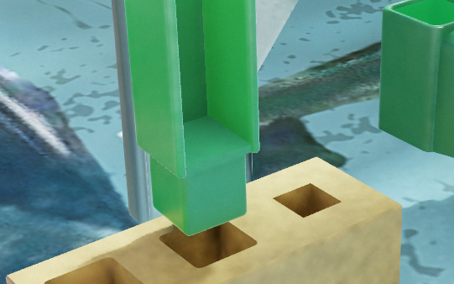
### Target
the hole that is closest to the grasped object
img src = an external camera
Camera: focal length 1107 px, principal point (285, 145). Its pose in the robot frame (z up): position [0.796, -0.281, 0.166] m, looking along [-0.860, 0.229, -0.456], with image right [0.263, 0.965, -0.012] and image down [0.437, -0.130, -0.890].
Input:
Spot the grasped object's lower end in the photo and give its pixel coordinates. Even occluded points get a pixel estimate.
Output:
(200, 212)

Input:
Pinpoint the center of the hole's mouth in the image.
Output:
(207, 240)

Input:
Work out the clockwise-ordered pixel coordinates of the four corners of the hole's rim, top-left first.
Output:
(156, 237), (217, 213), (260, 243), (197, 269)

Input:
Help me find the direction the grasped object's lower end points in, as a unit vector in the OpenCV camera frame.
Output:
[0.01, 0.88, 0.48]

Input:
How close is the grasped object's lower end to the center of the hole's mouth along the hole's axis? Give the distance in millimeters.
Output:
5.4 mm

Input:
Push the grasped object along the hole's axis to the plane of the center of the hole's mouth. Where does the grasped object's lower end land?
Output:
(201, 232)

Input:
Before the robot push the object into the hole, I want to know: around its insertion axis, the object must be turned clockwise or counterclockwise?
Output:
Counterclockwise

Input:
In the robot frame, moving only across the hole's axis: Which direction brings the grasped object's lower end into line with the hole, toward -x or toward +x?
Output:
+x

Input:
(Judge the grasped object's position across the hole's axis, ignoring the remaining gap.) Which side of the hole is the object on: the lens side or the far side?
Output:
the far side

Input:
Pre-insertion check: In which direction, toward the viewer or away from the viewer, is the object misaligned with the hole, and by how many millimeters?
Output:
Away from the viewer, 3.9 mm

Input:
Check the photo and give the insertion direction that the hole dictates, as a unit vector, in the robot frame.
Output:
[0.00, 0.00, -1.00]

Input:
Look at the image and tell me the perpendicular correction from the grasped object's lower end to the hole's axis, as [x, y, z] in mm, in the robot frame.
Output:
[4.1, 0.8, 0.0]

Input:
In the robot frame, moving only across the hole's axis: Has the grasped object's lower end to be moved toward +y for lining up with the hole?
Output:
Yes

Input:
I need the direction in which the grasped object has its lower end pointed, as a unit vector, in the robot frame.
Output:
[-0.02, 0.01, -1.00]

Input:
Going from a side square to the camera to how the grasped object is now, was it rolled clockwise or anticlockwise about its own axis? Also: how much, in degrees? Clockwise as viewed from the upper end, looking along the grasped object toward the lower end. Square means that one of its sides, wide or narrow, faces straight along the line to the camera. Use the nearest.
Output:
30° anticlockwise

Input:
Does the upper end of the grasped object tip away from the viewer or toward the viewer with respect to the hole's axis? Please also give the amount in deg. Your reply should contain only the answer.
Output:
1° toward

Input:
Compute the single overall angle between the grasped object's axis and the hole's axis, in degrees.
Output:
1
